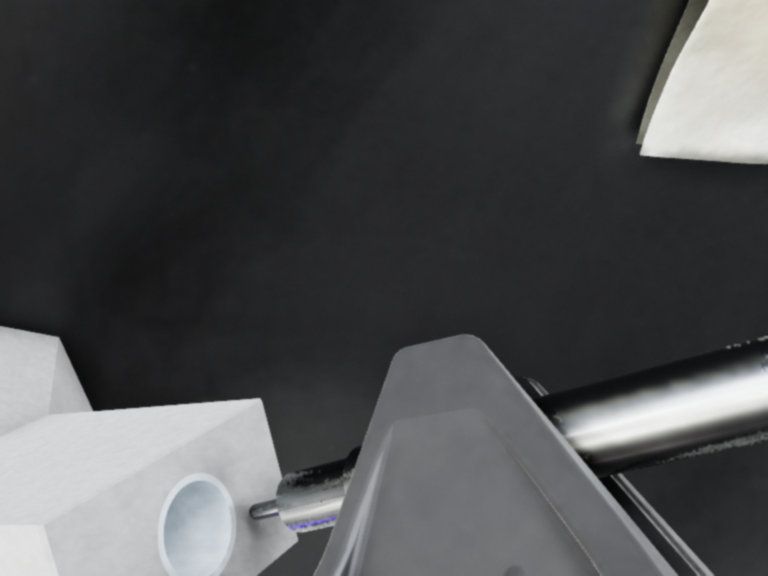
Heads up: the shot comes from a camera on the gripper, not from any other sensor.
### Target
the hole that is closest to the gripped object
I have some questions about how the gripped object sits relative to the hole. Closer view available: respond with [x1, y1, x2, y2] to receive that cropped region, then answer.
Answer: [160, 296, 440, 576]
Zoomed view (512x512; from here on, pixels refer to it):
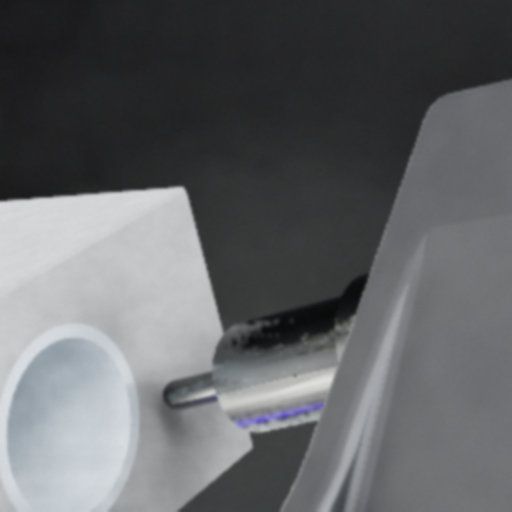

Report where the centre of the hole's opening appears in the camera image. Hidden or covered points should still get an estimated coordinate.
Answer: (71, 427)

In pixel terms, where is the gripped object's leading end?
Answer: (167, 397)

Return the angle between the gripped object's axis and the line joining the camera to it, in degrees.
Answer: 43°

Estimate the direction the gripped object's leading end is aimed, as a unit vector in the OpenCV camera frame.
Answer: [-0.76, 0.31, 0.58]

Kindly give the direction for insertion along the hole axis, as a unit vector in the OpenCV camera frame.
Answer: [-0.85, 0.12, 0.52]

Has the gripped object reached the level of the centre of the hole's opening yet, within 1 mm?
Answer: yes

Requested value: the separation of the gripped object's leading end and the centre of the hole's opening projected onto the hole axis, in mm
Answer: 0.8 mm

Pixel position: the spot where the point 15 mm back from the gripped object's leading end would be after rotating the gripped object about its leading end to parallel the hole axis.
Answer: (329, 398)

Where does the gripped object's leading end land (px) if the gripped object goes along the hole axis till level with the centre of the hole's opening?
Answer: (159, 397)

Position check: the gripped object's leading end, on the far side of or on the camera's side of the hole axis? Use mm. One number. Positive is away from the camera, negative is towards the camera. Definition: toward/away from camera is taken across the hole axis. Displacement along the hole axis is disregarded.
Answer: 9.4

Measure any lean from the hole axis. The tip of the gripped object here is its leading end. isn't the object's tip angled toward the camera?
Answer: no
